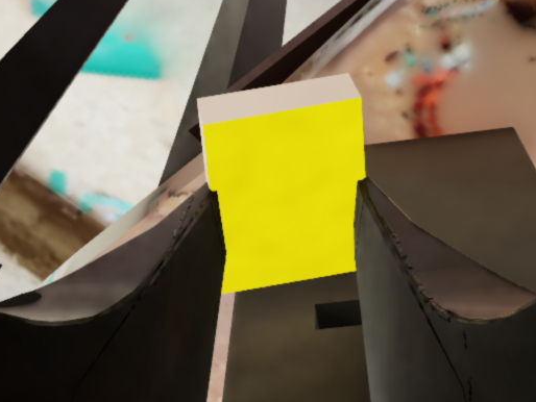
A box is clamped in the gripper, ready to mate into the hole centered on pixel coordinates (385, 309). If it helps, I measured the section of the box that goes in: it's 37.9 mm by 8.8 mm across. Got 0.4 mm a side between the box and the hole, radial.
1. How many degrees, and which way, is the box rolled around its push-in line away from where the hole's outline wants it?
13.3° counterclockwise.

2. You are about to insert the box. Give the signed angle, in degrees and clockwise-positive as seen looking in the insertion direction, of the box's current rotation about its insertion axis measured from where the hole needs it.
-13.3°

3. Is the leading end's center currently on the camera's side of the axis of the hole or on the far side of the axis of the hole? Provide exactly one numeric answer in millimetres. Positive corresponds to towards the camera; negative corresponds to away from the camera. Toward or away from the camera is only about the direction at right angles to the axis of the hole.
1.8

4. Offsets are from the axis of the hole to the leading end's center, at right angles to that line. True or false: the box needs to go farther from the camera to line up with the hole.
True

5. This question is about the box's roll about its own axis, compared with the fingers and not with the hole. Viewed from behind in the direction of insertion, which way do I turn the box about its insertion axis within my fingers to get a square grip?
Clockwise

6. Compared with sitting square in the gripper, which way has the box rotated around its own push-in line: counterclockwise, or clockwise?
It has rotated counterclockwise, by 14.1 degrees.

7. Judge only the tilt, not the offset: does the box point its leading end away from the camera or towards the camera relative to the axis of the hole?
Away

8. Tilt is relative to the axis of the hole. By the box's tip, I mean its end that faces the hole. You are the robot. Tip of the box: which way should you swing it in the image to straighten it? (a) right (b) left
a

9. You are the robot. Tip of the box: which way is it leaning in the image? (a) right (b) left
b

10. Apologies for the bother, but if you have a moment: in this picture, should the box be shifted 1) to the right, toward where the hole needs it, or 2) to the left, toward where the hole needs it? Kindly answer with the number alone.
1

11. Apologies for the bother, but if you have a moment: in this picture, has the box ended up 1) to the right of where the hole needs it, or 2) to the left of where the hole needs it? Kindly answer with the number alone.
2
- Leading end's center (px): (293, 267)
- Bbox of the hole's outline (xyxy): [314, 289, 460, 329]
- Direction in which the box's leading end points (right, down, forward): [-0.05, 0.74, 0.67]
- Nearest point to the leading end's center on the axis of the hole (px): (379, 249)
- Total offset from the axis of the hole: 22.1 mm
